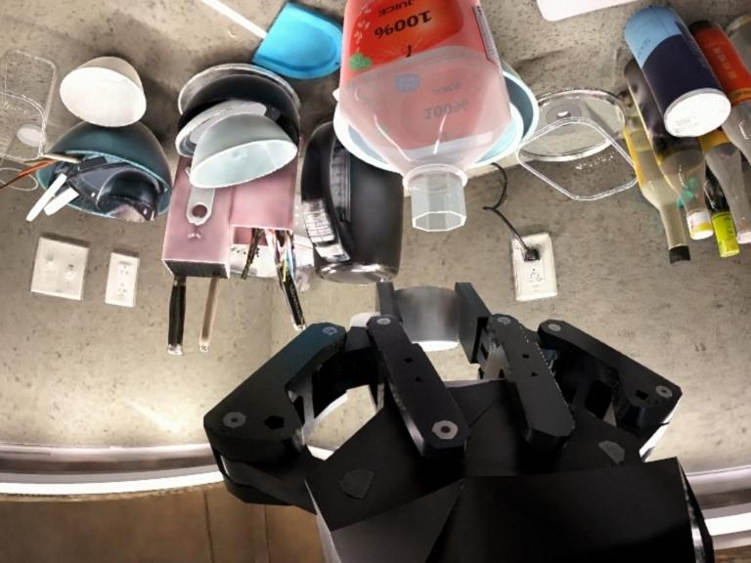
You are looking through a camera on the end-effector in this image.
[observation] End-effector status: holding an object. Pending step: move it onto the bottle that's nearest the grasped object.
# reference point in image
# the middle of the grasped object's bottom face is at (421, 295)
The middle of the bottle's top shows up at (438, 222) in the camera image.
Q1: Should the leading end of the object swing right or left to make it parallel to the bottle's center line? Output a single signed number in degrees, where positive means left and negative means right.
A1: -1
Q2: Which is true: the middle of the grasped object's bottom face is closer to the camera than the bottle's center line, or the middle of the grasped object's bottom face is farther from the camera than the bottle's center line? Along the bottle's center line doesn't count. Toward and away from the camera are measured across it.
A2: farther
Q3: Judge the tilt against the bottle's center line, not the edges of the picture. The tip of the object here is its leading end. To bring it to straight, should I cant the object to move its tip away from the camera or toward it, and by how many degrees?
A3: Tip toward the camera, 5°
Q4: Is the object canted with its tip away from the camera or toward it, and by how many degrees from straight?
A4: Tip away from the camera, 5°
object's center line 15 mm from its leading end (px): (423, 328)
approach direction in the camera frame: [-0.01, -0.98, 0.22]
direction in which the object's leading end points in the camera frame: [0.00, -0.95, 0.31]
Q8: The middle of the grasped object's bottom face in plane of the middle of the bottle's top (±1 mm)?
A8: no
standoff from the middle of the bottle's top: 35 mm
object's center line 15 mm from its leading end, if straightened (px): (422, 328)
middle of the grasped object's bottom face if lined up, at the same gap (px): (442, 294)
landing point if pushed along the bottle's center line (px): (419, 224)
